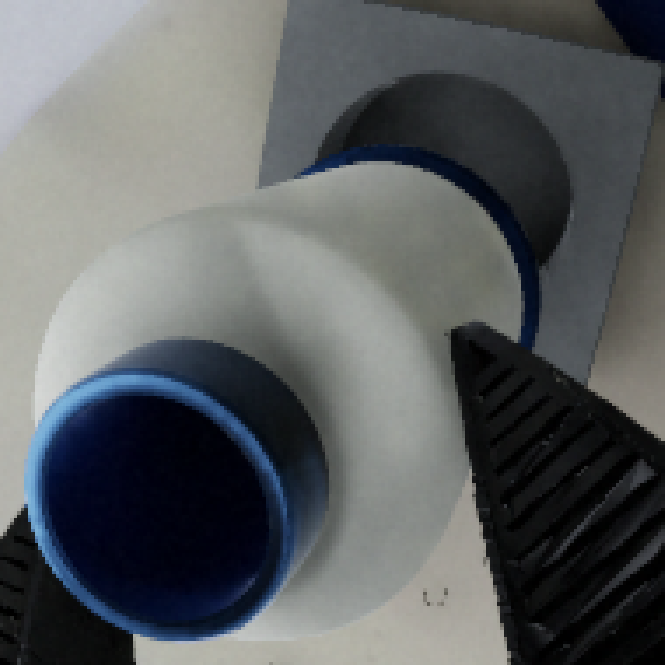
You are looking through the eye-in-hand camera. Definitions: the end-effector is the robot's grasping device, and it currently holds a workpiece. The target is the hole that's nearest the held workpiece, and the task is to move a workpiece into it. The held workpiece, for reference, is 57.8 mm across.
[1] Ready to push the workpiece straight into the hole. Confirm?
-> No. Swing the workpiece's rear end 2° right and 3° down in the image, pivoting on its leading end. Shift the workpiece 4.6 mm right and 12.1 mm up in the image. Then guide it straight in.
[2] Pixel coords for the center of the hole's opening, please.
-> x=439, y=205
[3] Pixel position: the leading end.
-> x=390, y=295
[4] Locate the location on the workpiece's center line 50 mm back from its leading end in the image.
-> x=321, y=359
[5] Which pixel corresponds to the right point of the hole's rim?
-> x=572, y=214
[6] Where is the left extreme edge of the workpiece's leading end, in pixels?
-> x=248, y=284
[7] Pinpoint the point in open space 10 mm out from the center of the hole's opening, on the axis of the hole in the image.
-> x=433, y=213
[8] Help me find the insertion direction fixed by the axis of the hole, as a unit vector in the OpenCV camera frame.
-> [0.26, -0.28, 0.92]
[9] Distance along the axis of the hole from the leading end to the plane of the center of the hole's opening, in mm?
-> Can't tell exactly from nearly end-on: about 18 to 42 mm. A look from the side would settle it.
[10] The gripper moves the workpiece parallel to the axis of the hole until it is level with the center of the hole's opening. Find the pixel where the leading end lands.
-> x=416, y=258
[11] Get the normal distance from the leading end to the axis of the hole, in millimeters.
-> 12.9 mm
